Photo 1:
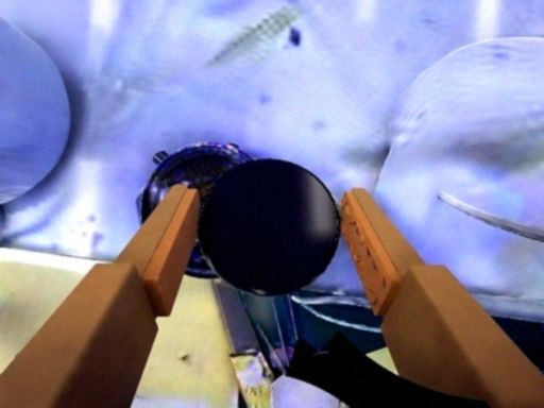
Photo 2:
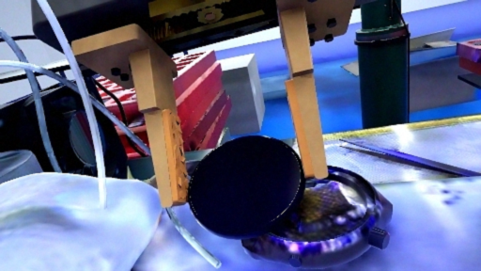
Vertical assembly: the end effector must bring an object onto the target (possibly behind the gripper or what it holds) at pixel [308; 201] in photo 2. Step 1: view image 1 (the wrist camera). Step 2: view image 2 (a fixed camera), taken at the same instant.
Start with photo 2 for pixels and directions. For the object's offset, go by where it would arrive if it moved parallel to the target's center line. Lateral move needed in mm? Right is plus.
21 mm

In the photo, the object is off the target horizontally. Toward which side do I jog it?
The right side

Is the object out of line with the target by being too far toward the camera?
No

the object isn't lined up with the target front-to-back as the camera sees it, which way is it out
back, away from the camera

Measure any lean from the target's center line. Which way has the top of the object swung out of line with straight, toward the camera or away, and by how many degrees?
Toward the camera, 21.2°

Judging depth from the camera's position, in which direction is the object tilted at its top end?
Toward the camera's position
